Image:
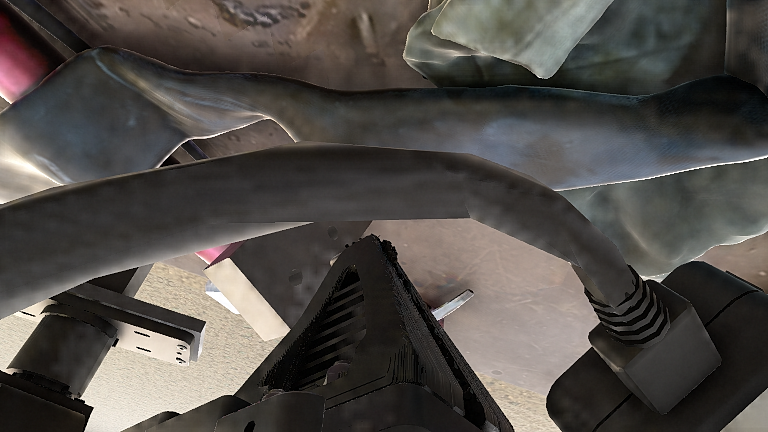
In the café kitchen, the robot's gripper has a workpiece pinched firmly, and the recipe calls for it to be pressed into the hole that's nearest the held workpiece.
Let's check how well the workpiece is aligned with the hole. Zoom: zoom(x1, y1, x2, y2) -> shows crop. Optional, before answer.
zoom(270, 210, 370, 310)
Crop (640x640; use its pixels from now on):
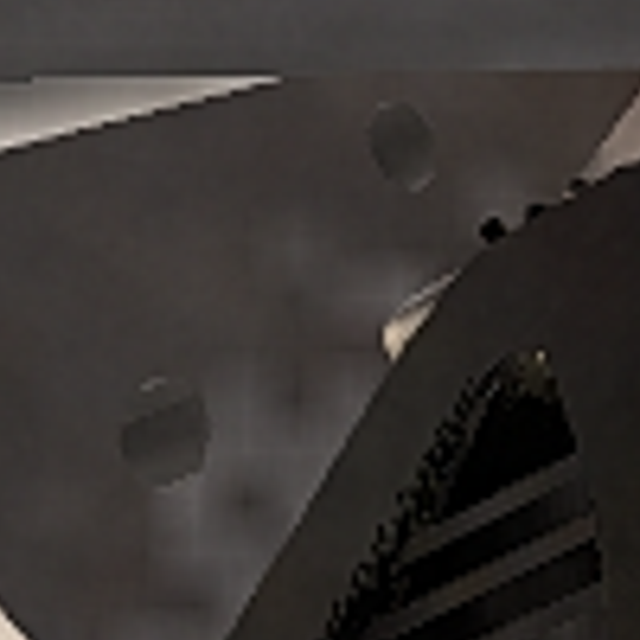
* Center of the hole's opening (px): (167, 434)
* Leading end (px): (405, 338)
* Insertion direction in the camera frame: [-0.74, 0.33, 0.58]
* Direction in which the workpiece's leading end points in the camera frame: [-0.73, 0.32, 0.60]
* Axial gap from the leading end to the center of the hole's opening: 20.4 mm
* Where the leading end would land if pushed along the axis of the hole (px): (190, 425)
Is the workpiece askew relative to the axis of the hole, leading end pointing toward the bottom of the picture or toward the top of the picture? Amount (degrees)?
0 degrees
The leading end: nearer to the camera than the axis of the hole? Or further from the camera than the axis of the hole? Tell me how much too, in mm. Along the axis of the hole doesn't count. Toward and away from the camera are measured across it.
2.1 mm further
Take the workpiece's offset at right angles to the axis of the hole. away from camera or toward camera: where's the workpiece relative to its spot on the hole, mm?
away from camera, 2.1 mm
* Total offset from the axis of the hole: 2.1 mm
